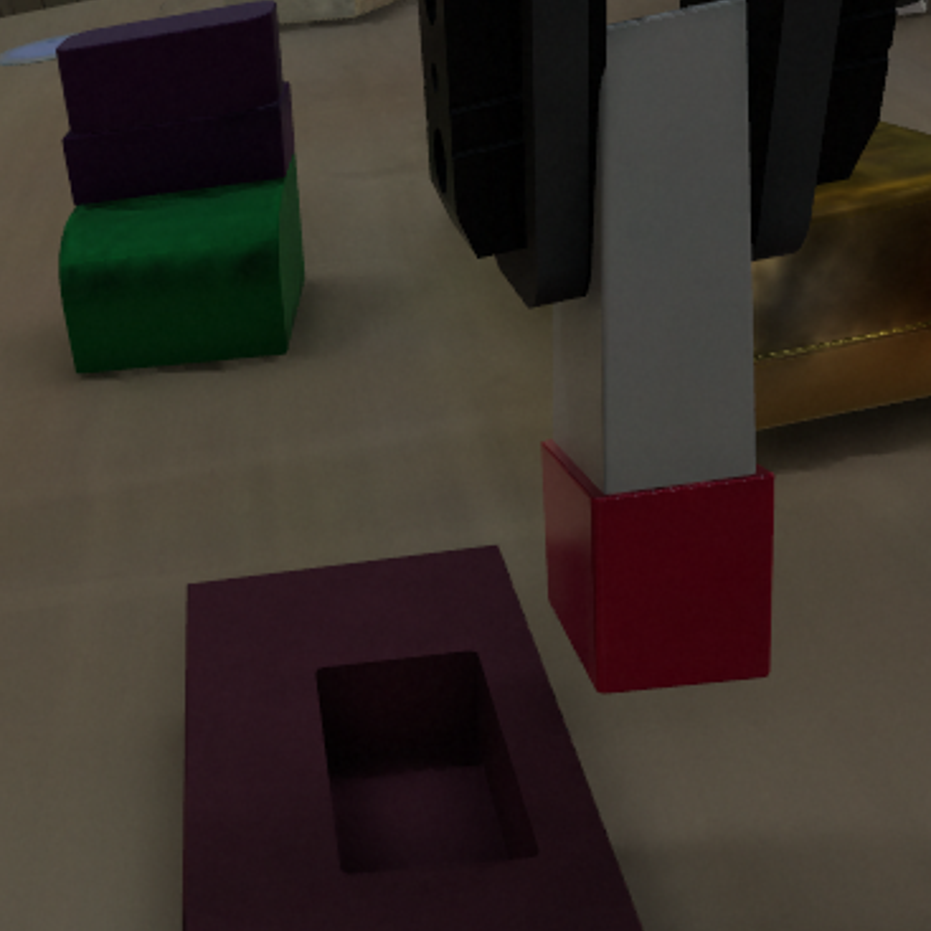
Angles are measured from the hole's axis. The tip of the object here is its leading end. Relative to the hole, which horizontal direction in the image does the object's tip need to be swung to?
Left
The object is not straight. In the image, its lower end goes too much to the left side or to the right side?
right
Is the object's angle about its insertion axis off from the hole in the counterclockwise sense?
No.
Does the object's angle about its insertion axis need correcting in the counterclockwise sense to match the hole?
Yes.
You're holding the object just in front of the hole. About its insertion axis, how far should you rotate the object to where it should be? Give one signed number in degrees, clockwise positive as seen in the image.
-4°
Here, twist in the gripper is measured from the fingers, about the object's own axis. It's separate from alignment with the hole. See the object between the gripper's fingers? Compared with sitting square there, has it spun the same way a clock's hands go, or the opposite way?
It has spun the same way as a clock's hands, by 6°.
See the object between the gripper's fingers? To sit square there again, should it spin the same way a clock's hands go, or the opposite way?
It should spin the opposite way to a clock's hands, by 6°.
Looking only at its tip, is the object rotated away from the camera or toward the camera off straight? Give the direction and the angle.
Toward the camera, 16°
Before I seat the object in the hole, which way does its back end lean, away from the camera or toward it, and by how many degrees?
Away from the camera, by 16 degrees.
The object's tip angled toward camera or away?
toward
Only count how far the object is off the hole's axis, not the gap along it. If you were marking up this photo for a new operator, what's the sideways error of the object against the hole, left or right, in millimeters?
Right, 27.5 mm
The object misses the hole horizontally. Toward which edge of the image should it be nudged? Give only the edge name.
left
